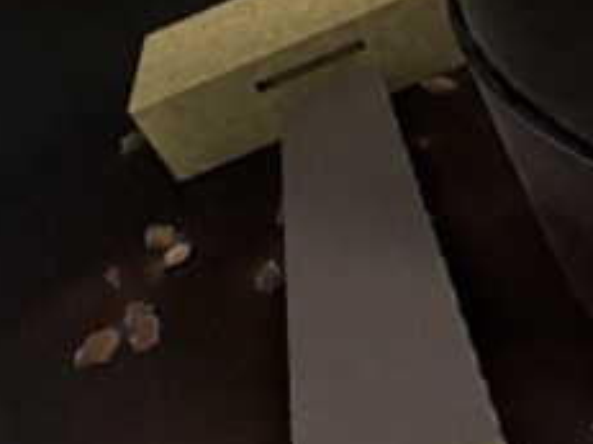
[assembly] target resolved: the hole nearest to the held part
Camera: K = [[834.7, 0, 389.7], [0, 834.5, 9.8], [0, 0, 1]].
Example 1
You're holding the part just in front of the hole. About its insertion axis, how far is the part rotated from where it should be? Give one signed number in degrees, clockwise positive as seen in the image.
-8°

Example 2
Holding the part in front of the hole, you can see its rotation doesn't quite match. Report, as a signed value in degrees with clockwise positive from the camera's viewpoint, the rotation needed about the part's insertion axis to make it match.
+8 degrees

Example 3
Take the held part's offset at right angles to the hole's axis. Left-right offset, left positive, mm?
-3.9 mm

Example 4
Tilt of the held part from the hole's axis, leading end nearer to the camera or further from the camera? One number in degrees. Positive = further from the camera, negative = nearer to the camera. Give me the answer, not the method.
7

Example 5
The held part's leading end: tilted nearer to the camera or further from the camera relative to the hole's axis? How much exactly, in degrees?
Further, 7 degrees

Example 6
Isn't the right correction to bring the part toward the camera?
Yes

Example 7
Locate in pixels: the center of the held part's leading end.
(328, 87)

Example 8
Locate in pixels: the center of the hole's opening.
(310, 66)

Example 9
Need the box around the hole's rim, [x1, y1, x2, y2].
[253, 38, 367, 94]

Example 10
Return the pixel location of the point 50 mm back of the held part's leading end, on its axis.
(347, 200)

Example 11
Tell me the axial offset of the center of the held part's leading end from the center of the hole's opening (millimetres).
5.6 mm

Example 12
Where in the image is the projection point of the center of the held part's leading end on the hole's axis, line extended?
(311, 78)

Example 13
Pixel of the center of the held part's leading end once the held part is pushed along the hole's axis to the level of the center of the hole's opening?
(326, 75)

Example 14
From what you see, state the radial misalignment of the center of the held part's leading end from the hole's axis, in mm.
5.2 mm

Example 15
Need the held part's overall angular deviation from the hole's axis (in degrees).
7 degrees
